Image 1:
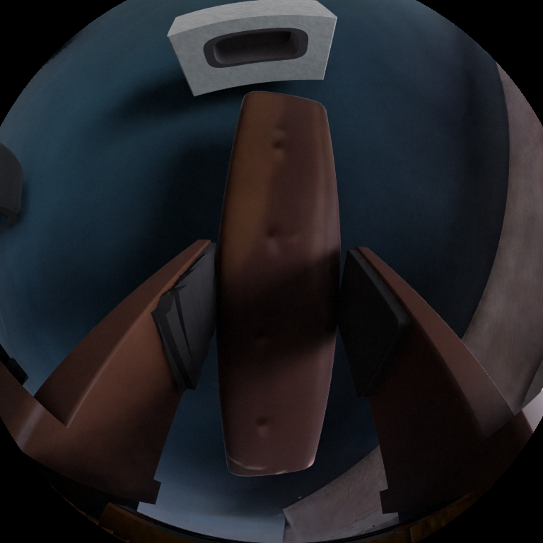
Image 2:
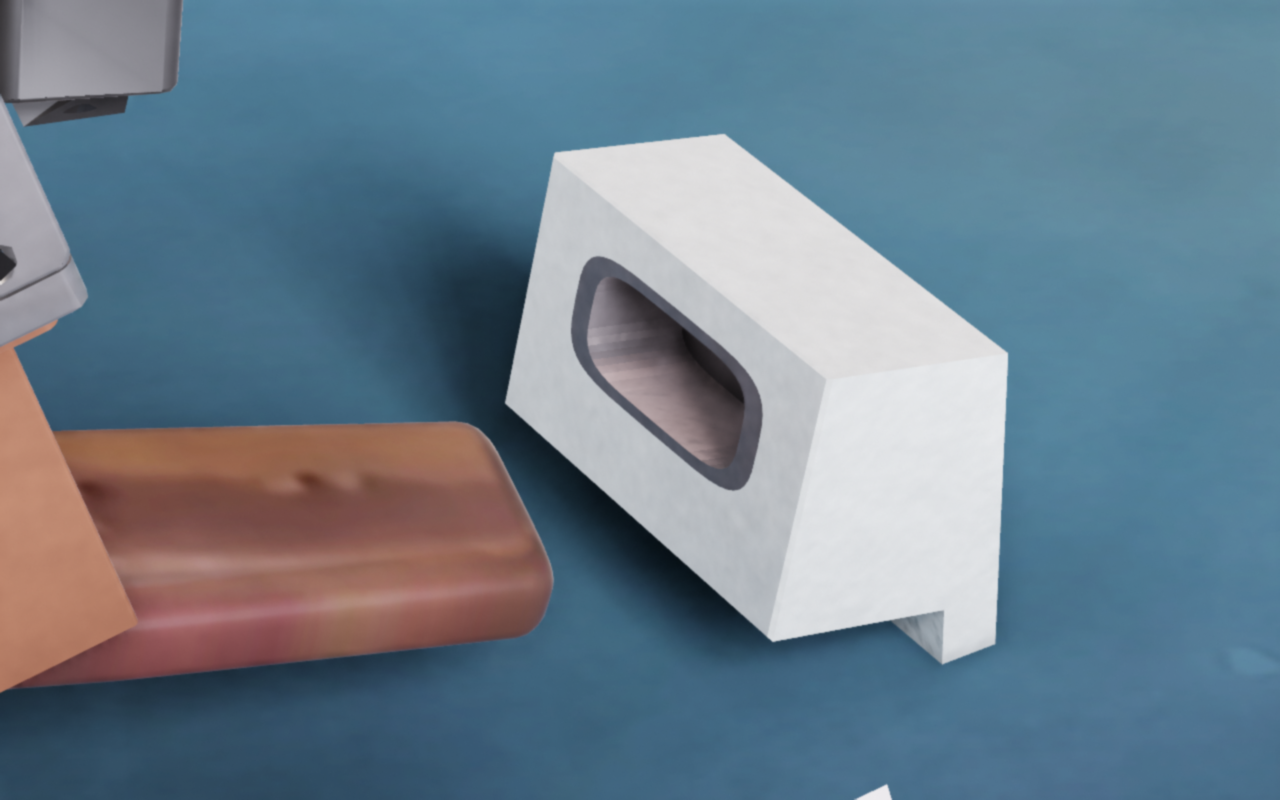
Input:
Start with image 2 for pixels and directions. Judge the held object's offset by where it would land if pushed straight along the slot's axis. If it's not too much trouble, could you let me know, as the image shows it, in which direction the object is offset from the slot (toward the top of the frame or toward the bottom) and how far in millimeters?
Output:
Toward the bottom of the frame, 18.4 mm

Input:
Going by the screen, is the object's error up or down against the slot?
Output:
The error is down on the screen.

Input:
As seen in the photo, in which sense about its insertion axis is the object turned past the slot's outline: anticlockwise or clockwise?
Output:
clockwise

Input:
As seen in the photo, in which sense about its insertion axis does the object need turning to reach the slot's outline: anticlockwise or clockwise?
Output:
anticlockwise

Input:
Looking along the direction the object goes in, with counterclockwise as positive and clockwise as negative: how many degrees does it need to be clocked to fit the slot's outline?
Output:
11°

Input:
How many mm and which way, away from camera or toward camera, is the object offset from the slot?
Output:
3.1 mm away from the camera.

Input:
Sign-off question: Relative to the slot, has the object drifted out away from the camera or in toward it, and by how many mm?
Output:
Out away from the camera, 3.1 mm

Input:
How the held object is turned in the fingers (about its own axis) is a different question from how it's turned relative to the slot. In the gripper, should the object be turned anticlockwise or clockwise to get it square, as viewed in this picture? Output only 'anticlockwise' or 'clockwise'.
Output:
anticlockwise

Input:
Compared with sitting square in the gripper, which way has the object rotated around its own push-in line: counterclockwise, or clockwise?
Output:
It has rotated clockwise, by 12 degrees.

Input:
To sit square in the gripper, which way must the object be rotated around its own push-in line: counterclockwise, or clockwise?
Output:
It must be rotated counterclockwise, by 12 degrees.

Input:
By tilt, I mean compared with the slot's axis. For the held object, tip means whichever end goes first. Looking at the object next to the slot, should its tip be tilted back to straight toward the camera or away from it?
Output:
Its tip should be tilted back away from the camera.

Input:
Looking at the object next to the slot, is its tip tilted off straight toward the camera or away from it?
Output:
Its tip is tilted off toward the camera.

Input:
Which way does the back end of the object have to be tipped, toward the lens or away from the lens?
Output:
Toward the lens

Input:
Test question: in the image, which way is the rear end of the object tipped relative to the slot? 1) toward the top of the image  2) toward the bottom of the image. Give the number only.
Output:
1
